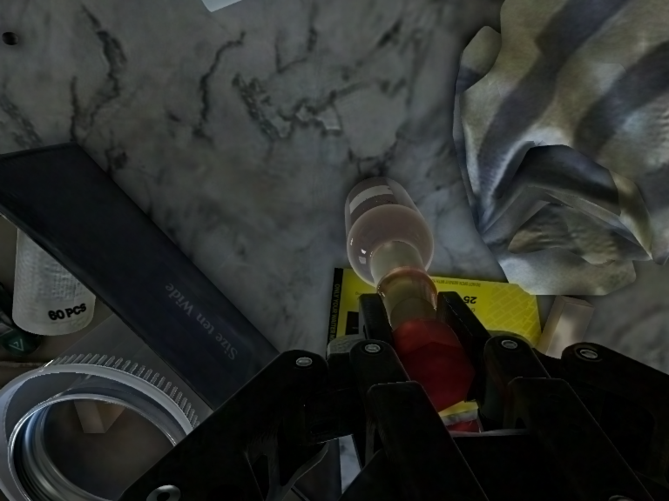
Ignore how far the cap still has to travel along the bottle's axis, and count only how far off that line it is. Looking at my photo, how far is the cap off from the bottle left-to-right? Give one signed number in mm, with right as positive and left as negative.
-1 mm
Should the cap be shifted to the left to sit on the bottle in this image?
No
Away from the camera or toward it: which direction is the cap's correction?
Away from the camera.
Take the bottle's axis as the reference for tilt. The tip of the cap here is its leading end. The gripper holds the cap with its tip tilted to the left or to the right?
The tip is tilted to the left.
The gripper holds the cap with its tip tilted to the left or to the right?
The tip is tilted to the left.
